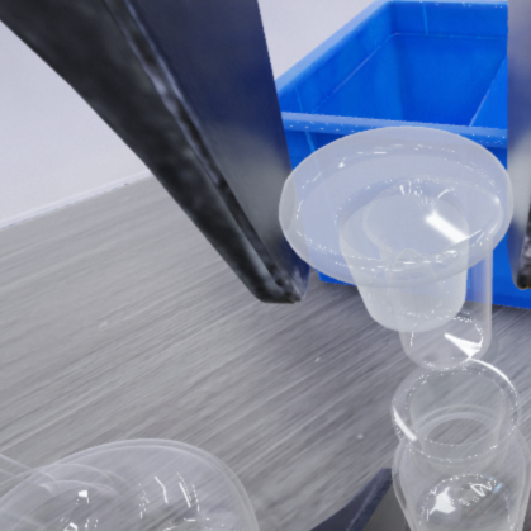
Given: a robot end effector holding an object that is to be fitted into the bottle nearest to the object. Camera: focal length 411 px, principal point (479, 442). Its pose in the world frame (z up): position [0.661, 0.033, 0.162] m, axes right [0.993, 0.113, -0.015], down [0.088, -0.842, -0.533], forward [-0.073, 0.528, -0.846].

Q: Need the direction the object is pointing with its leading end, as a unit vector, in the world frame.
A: [-0.02, 0.09, -1.00]

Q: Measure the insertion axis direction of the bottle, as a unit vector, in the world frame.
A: [0.00, 0.00, -1.00]

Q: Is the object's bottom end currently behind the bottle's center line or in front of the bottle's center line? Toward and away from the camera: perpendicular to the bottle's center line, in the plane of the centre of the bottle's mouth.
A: Behind

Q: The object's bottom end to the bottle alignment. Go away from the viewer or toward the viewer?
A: Toward

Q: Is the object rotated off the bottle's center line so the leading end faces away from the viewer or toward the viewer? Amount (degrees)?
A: 5° away

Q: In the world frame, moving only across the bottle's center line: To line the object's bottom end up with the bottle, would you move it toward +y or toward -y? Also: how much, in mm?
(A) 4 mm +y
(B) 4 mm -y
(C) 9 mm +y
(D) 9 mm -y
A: D

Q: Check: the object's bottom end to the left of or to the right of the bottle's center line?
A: Left

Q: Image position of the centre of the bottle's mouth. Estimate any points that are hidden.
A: (455, 404)

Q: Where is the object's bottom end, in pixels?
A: (415, 294)

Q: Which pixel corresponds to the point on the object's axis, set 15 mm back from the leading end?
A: (403, 229)

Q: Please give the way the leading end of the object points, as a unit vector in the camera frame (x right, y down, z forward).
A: [0.00, 0.46, 0.89]

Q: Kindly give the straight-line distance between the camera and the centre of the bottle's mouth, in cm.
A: 10.4 cm

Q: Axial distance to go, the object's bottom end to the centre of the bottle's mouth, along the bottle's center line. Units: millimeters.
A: 26 mm
